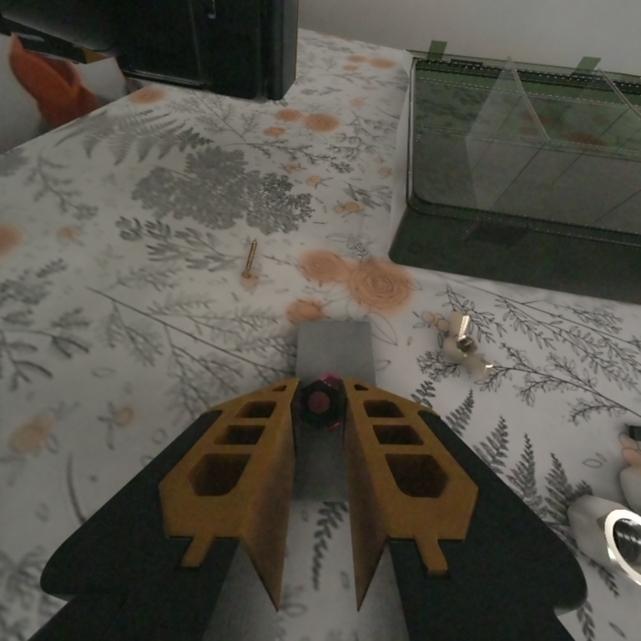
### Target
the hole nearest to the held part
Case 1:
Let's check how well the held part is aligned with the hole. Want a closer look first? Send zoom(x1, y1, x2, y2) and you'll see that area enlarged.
zoom(270, 310, 400, 440)
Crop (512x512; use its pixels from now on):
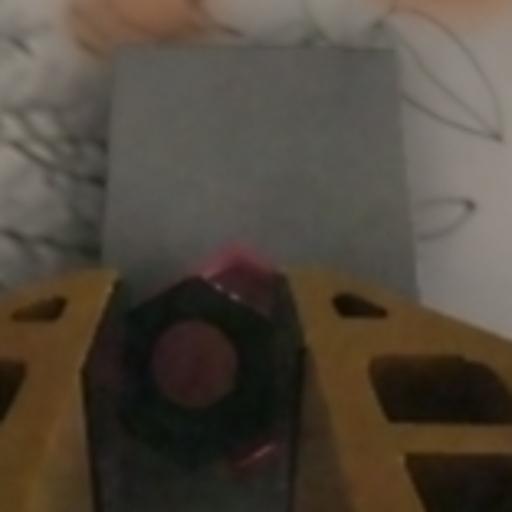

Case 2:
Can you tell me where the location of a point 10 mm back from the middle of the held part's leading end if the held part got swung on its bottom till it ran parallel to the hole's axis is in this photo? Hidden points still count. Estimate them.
(197, 353)

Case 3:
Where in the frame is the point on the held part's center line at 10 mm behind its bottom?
(193, 370)

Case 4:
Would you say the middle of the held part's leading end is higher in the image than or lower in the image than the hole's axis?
Lower

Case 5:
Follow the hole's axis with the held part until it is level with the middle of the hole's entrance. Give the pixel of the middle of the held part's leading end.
(194, 363)

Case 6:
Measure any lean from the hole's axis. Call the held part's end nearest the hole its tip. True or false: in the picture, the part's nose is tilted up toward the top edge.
True

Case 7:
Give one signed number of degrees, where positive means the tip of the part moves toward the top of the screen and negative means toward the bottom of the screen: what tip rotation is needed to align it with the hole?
-10

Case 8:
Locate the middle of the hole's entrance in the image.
(239, 355)

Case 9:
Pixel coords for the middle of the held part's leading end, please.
(195, 360)
